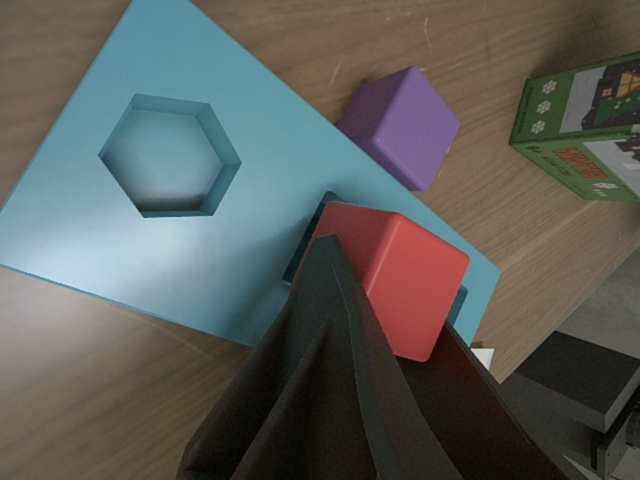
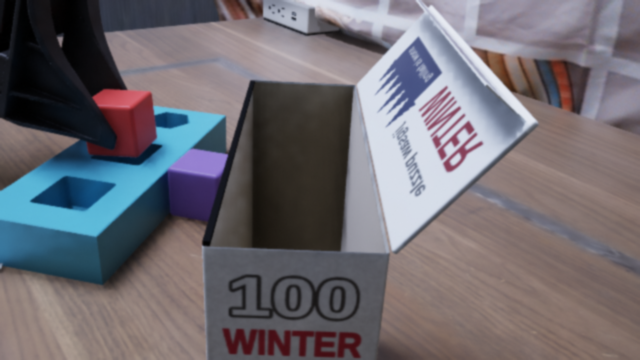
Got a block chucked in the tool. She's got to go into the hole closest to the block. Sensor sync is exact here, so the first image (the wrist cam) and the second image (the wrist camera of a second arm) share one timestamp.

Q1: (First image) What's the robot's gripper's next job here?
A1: Tilt the block's tail end 3 degrees up in the image, pivoting on its leading end. Turn it 5 degrees clockwise, as seen from its tail end. Move the block 2.5 mm up in the image. Then push it straight in.

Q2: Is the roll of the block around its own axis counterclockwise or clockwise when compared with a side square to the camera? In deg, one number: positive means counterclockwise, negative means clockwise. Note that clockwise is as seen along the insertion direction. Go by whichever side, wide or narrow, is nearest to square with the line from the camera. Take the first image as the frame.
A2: 1
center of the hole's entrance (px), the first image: (340, 255)
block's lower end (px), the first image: (344, 262)
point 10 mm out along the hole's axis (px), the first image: (354, 260)
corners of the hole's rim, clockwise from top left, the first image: (327, 188), (391, 234), (352, 315), (279, 281)
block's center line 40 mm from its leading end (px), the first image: (412, 294)
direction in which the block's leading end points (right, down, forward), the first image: [-0.49, -0.19, 0.85]
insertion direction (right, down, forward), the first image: [-0.52, -0.15, 0.84]
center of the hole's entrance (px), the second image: (127, 151)
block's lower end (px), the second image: (124, 147)
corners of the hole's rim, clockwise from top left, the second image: (89, 158), (117, 138), (163, 145), (139, 165)
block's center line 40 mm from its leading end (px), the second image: (116, 99)
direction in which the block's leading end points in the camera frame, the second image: [0.00, 0.90, 0.43]
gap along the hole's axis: 3.8 mm
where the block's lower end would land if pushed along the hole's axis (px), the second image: (124, 151)
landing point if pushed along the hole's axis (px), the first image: (339, 261)

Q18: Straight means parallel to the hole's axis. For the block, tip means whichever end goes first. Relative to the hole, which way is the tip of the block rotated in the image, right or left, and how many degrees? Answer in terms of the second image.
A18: Right, 2 degrees

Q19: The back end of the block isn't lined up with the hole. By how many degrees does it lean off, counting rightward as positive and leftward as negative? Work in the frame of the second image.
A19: -2°
